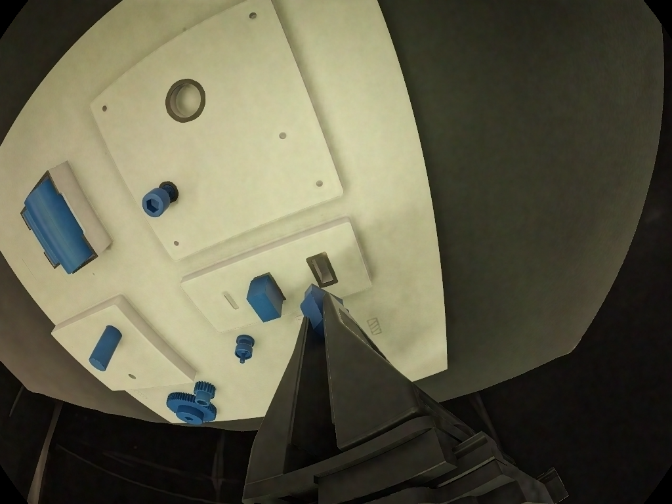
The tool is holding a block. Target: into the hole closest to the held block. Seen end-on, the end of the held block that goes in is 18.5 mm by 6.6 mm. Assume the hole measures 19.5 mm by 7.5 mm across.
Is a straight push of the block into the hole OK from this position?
No. Swing the block's tail end 7.8 deg further from the camera, pivoting on its leading end. Turn it 35.8 deg clockwise, as seen from its tail end. Shift the block 0.9 mm to the right and 5.6 mm further from the camera. Then push it straight in.
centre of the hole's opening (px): (322, 270)
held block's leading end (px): (323, 296)
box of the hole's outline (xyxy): [310, 256, 334, 284]
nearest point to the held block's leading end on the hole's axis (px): (326, 304)
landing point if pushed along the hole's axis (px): (320, 263)
